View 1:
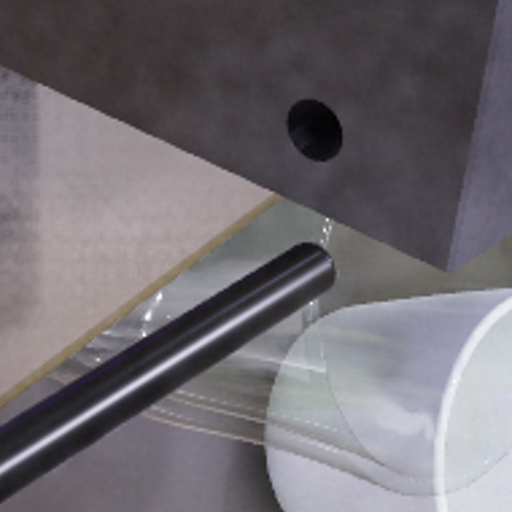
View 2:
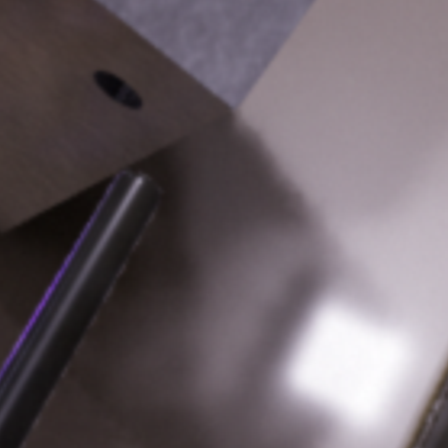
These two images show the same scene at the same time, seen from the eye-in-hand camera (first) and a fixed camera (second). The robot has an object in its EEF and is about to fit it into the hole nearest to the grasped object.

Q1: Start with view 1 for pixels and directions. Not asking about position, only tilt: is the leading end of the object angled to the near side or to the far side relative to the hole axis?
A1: near side

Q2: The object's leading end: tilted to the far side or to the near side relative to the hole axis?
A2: near side

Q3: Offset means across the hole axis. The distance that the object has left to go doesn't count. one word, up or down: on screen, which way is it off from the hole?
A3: down

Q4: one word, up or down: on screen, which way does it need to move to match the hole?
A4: up

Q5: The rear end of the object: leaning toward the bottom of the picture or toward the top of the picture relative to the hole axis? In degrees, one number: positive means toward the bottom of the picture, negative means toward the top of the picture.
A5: 1

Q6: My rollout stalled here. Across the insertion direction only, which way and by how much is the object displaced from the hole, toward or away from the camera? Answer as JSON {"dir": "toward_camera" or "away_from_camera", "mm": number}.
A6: {"dir": "toward_camera", "mm": 0.9}
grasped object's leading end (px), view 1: (321, 262)
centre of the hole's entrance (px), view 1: (314, 130)
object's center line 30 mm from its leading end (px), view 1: (38, 440)
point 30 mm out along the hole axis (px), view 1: (64, 270)
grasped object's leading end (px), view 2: (144, 178)
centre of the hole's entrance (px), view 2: (117, 89)
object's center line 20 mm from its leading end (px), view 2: (34, 369)
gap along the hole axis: 8.1 mm
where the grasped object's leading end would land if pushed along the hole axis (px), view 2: (193, 111)
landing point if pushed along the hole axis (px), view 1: (383, 224)

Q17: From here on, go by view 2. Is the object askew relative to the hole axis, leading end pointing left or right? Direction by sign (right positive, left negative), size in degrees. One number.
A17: -6

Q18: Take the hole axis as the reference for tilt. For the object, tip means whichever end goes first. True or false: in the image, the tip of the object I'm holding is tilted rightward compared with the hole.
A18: False
